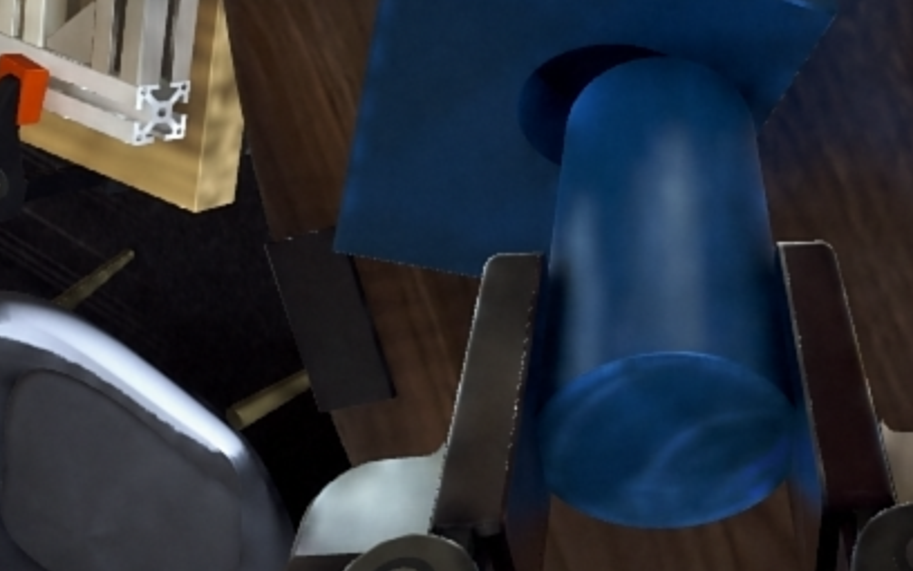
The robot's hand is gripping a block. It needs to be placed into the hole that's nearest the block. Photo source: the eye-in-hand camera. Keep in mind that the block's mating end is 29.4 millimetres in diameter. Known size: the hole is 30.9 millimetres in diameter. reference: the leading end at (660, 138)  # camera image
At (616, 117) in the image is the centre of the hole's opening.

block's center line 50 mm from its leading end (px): (665, 380)
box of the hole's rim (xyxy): [516, 44, 713, 179]
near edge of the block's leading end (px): (662, 55)
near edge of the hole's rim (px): (615, 43)
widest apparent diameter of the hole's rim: 197 px
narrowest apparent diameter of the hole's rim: 134 px
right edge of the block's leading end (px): (754, 139)
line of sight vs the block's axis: 33.8°
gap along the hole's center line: 4 mm
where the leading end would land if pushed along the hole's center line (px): (660, 119)
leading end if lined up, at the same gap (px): (615, 136)
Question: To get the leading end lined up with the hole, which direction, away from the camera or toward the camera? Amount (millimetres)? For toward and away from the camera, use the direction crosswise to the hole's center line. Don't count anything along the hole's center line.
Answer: 0 mm
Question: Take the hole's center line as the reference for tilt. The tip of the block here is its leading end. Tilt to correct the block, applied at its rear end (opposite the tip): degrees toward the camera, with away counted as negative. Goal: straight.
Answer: -14.1°
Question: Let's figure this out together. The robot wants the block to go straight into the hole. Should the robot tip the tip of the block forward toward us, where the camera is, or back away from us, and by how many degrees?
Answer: Forward toward us, 14.1 degrees.
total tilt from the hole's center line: 14.1°
